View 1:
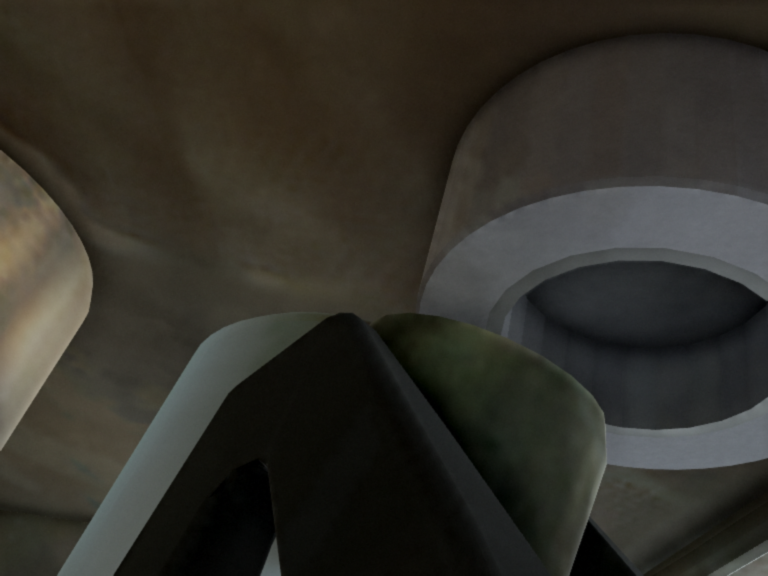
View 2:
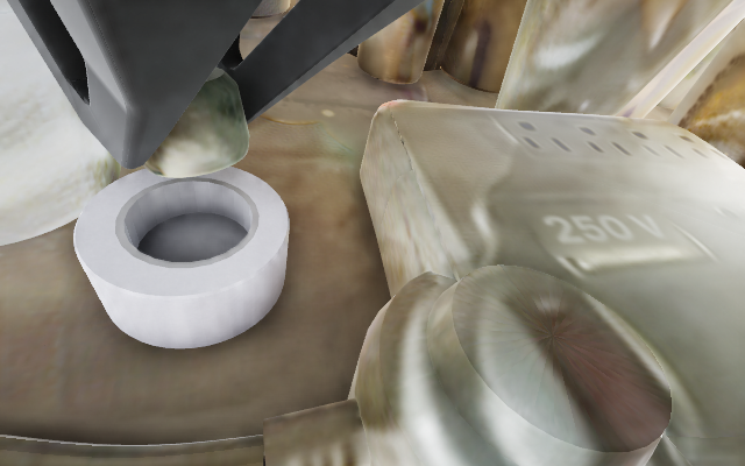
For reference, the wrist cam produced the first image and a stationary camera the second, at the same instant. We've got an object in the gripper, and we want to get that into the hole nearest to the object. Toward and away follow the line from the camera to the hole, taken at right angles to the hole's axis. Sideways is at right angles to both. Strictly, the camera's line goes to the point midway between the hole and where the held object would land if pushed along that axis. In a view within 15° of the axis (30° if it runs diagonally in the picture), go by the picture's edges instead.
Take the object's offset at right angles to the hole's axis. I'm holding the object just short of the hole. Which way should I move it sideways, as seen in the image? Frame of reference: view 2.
Left.
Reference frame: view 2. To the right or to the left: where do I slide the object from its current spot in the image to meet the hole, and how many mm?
To the left, 3 mm
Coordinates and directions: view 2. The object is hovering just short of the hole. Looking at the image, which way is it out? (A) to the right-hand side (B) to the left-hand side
A
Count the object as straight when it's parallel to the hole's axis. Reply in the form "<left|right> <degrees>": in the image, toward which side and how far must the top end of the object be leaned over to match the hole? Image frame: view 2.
right 9
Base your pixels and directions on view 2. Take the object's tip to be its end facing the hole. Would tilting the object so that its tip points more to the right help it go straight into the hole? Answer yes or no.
no
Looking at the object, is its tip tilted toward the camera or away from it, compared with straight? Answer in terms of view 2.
toward
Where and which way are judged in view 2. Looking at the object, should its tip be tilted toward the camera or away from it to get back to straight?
away
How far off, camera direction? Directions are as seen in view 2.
13 mm too far from the camera.
